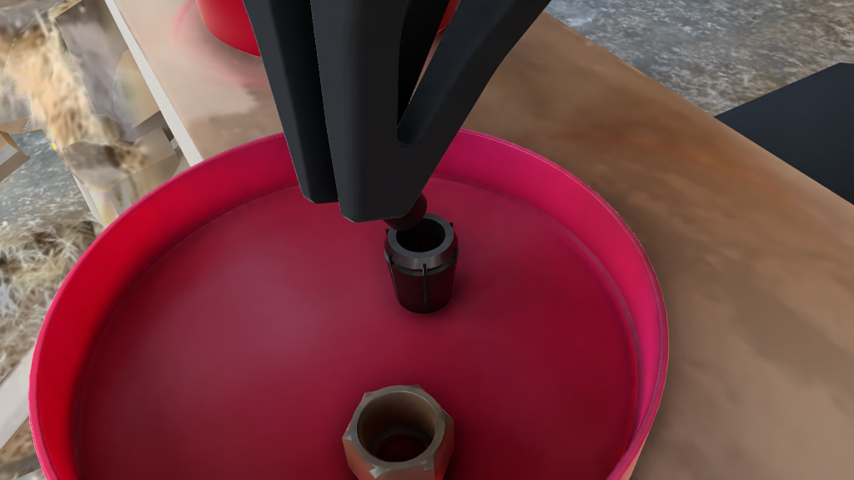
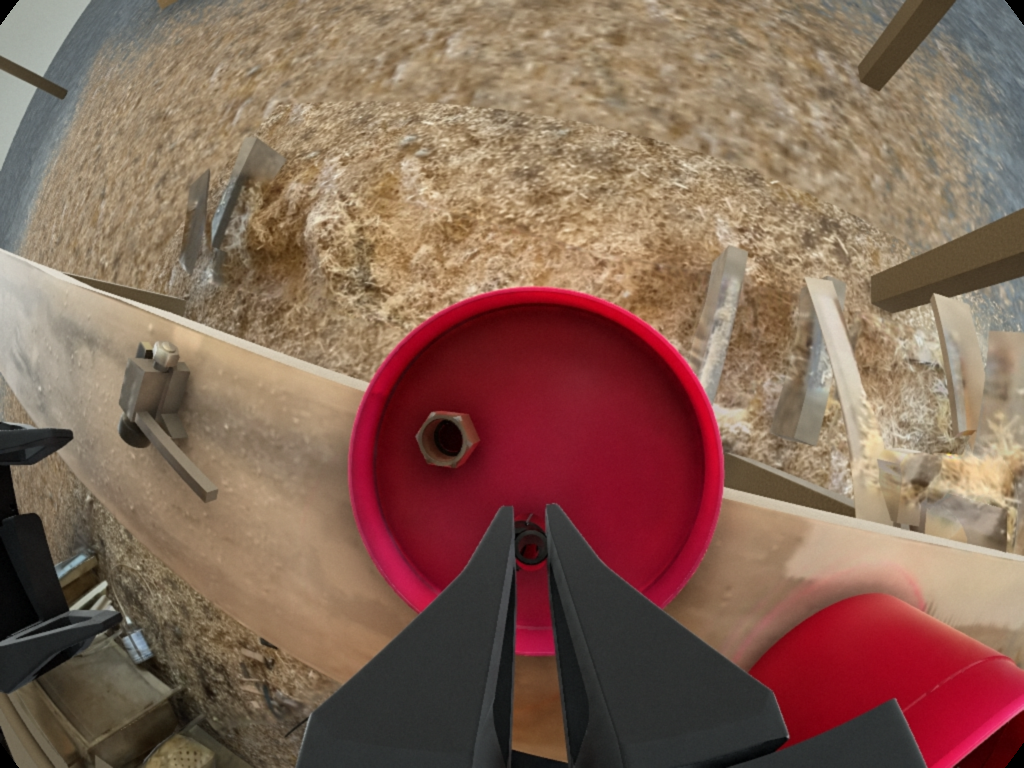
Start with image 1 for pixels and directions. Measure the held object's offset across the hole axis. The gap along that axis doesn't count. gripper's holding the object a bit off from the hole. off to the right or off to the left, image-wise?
to the left

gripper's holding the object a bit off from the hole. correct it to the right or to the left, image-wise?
to the right

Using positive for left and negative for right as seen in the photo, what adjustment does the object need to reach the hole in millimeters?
-2 mm

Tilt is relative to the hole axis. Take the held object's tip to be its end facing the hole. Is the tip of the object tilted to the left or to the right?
The tip is tilted to the right.

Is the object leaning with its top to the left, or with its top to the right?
Top to the left

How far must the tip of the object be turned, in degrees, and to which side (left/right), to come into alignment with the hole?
26 degrees, left

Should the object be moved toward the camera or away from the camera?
toward the camera

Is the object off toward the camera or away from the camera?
away from the camera

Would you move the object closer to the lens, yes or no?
Yes

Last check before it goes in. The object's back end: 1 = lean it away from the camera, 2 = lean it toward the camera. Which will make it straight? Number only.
1

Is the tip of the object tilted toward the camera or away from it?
away
